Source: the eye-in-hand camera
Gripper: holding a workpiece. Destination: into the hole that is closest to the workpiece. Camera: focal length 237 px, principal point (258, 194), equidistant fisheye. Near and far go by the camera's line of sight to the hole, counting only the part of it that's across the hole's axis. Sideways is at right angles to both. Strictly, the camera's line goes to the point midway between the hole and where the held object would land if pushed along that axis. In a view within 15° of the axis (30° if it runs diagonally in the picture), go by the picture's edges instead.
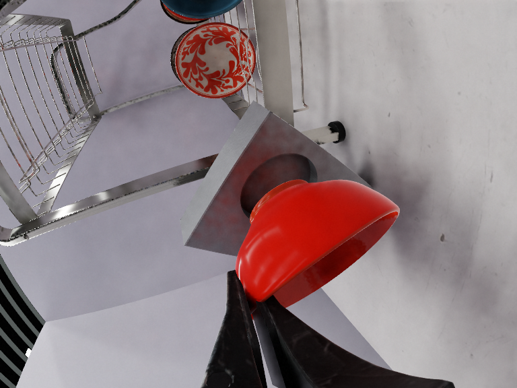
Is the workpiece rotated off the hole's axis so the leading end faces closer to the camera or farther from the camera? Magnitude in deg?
Closer, 16°
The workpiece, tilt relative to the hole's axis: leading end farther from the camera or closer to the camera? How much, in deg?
Closer, 16°
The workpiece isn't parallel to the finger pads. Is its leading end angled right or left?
Left
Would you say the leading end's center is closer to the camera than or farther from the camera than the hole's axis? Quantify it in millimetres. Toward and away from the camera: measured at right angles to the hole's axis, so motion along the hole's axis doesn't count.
Farther, 0.6 mm
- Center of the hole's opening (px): (281, 191)
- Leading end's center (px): (280, 204)
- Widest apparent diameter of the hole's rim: 85 px
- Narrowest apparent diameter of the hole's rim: 61 px
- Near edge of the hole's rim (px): (261, 163)
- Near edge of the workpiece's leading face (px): (269, 190)
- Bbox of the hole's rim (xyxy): [240, 153, 317, 224]
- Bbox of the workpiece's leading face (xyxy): [249, 178, 309, 227]
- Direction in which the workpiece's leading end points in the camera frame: [-0.48, -0.70, 0.53]
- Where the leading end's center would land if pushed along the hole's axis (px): (275, 197)
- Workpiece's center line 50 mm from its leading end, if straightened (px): (316, 257)
